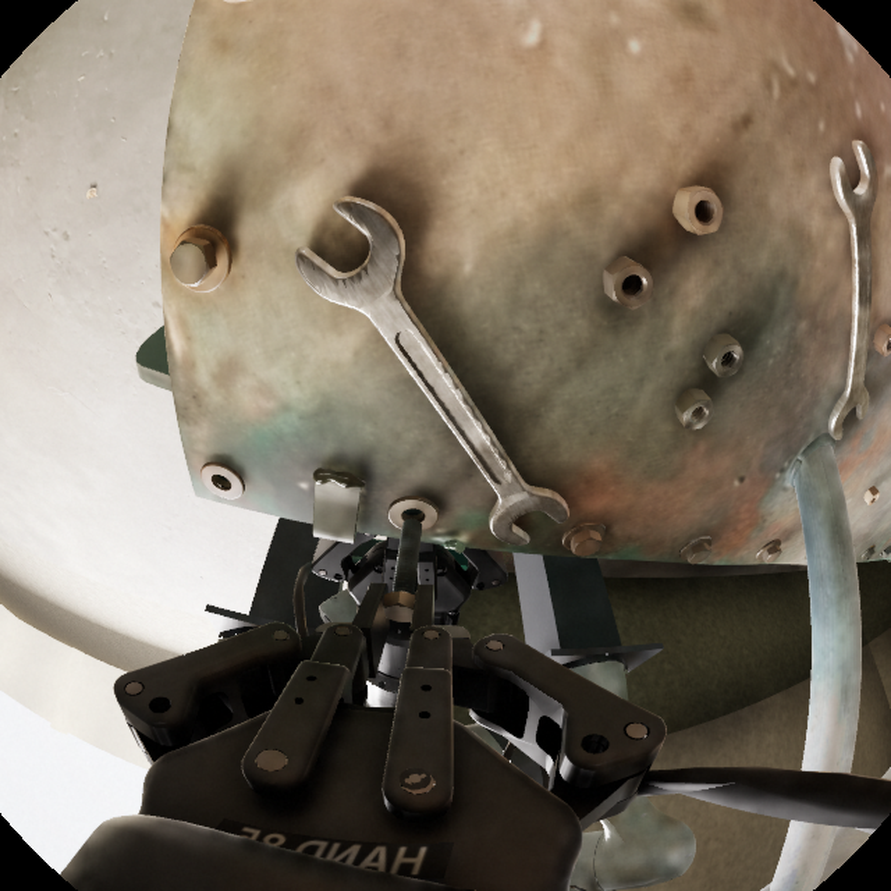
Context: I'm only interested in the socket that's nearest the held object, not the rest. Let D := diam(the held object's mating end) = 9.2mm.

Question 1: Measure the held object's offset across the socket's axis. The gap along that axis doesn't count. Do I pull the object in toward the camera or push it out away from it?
Pull it in toward the camera, 1.5 mm.

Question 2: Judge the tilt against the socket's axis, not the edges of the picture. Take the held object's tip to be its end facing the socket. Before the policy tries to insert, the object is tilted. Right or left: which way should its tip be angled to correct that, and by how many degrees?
Left, 3 degrees

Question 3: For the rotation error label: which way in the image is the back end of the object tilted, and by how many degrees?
Left, 3°

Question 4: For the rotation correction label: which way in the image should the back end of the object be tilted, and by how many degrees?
Right, 3°
